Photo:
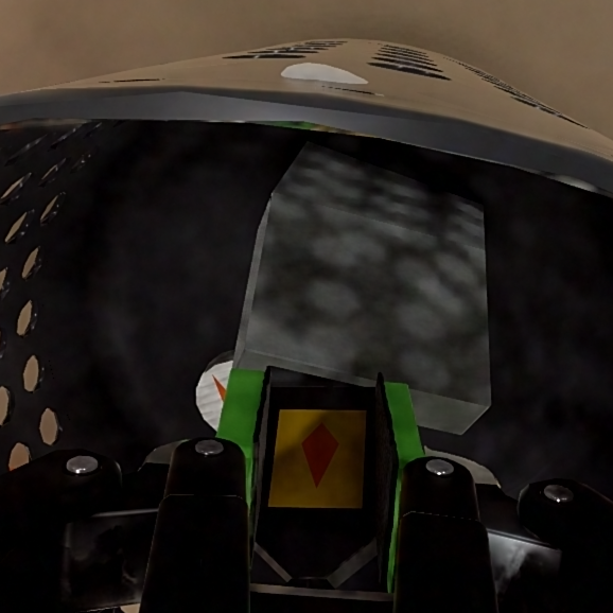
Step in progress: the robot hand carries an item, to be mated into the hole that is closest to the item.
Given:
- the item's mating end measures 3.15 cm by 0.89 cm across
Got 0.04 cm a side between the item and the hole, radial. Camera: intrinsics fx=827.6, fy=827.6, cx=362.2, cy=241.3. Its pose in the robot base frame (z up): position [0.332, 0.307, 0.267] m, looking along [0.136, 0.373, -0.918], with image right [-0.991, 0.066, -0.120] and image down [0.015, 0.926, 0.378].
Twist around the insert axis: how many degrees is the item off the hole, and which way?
22°, counterclockwise
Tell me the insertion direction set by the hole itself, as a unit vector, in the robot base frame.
[0.01, -0.47, -0.88]
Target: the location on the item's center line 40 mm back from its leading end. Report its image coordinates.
[311, 575]
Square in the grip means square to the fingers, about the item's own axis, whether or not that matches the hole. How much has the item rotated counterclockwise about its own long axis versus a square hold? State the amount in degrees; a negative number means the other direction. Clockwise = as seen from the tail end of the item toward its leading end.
+9
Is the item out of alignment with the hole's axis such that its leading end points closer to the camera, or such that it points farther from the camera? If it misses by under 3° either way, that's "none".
none
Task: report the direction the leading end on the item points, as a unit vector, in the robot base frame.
[0.03, -0.46, -0.89]
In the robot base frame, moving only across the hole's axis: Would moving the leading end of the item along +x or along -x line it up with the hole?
+x
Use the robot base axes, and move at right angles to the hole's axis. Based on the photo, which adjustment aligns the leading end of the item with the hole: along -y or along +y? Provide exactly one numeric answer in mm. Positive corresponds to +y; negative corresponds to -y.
+12.4
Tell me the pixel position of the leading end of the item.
[326, 395]
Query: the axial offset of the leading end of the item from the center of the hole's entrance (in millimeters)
9.6 mm
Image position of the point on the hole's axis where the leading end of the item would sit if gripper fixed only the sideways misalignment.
[324, 424]
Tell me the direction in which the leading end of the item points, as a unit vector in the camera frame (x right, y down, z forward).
[0.04, -0.76, 0.65]
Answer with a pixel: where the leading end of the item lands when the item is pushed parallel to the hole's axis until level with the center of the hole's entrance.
[330, 358]
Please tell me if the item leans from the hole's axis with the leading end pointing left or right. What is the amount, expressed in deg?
Left, 1°
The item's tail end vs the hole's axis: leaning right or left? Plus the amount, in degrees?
Right, 1°
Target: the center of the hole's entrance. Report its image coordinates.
[328, 388]
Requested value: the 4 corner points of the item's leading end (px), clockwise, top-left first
[267, 385], [383, 386], [384, 404], [272, 403]
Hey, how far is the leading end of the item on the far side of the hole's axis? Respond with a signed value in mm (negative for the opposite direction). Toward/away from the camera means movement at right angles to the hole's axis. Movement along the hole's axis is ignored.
-14.3
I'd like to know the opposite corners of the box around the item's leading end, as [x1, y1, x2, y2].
[267, 385, 384, 404]
